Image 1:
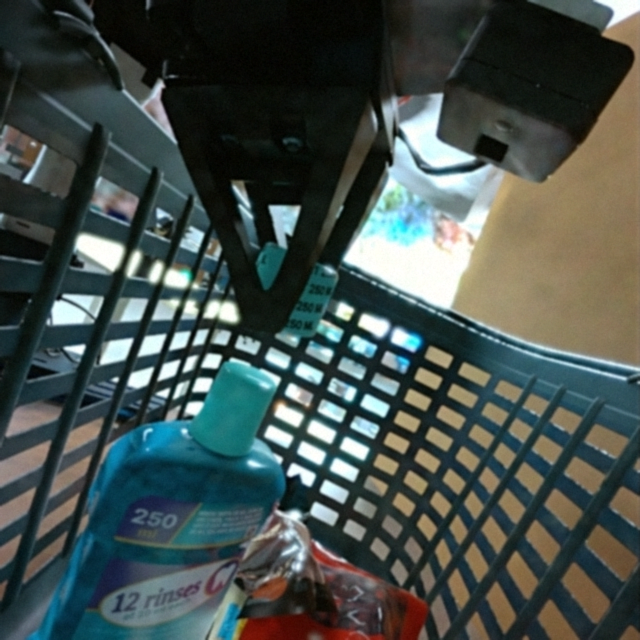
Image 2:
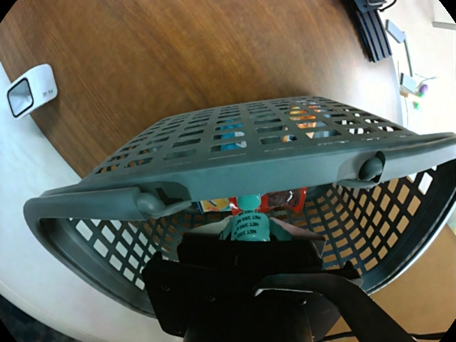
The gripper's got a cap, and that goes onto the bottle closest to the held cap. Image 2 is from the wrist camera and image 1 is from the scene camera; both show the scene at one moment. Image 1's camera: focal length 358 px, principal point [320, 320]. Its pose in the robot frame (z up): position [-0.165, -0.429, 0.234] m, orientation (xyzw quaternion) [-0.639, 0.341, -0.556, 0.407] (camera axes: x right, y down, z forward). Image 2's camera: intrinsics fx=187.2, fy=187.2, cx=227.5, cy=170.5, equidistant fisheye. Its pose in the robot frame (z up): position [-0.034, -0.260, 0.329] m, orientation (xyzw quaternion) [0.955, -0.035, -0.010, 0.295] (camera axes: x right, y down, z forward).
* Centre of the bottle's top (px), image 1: [251, 373]
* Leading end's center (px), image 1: [276, 321]
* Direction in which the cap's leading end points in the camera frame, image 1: [-0.41, 0.90, 0.14]
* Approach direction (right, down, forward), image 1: [-0.43, 0.90, 0.05]
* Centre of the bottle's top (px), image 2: [249, 203]
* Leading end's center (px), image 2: [250, 221]
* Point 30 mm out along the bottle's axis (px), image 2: [251, 226]
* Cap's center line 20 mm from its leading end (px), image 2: [250, 239]
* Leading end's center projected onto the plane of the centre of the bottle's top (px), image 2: [248, 203]
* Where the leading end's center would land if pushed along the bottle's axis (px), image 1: [251, 373]
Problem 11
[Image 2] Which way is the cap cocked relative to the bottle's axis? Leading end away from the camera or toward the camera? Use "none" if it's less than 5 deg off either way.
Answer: none
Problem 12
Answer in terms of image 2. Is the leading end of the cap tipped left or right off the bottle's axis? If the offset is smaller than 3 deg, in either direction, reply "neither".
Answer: Right
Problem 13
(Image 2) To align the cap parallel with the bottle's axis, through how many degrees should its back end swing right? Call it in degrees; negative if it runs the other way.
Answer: 5
